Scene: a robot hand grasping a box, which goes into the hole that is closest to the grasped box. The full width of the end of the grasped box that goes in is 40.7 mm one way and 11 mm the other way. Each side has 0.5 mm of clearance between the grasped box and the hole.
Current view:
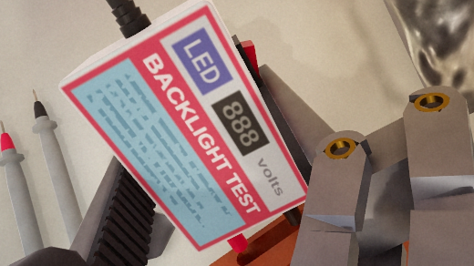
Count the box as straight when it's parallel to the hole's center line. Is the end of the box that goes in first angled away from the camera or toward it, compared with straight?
away

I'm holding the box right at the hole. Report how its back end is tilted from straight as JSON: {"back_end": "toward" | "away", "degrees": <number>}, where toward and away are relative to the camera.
{"back_end": "toward", "degrees": 9}

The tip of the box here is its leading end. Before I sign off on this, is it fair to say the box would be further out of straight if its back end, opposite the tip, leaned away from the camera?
No

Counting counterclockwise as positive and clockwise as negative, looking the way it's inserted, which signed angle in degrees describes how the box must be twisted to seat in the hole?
9°

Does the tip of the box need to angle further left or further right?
Further right

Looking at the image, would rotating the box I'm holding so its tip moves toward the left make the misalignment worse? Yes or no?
Yes
